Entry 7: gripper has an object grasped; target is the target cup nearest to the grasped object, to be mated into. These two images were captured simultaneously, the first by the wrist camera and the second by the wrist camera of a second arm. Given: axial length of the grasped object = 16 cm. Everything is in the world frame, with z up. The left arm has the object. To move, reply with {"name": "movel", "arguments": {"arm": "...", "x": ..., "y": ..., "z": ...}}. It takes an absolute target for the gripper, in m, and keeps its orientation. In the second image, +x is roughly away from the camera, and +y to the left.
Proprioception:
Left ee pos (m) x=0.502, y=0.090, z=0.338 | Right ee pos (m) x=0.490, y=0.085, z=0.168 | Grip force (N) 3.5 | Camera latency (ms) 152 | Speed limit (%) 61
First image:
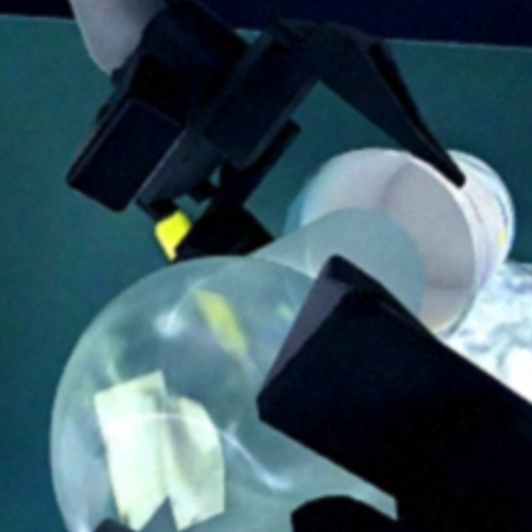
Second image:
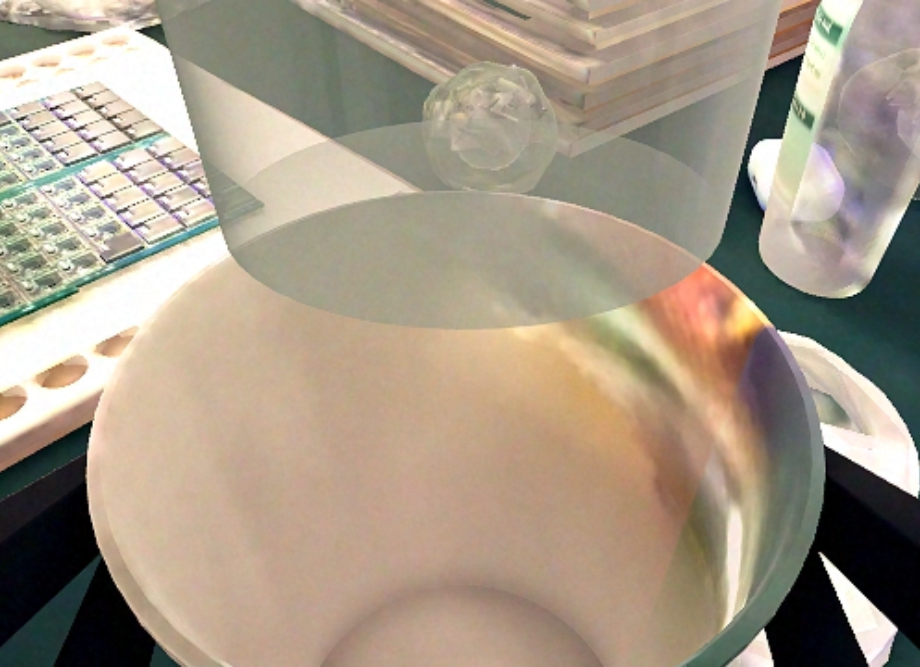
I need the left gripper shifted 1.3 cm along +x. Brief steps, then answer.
Now at x=0.502, y=0.090, z=0.338
Move by x=0.013, y=0.000, z=0.000
x: 0.502 + 0.013 = 0.515
y: 0.090 + 0.000 = 0.090
z: 0.338 + 0.000 = 0.338
Final answer: {"name": "movel", "arguments": {"arm": "left", "x": 0.515, "y": 0.090, "z": 0.338}}

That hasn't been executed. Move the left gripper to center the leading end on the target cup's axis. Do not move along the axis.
{"name": "movel", "arguments": {"arm": "left", "x": 0.499, "y": 0.092, "z": 0.338}}
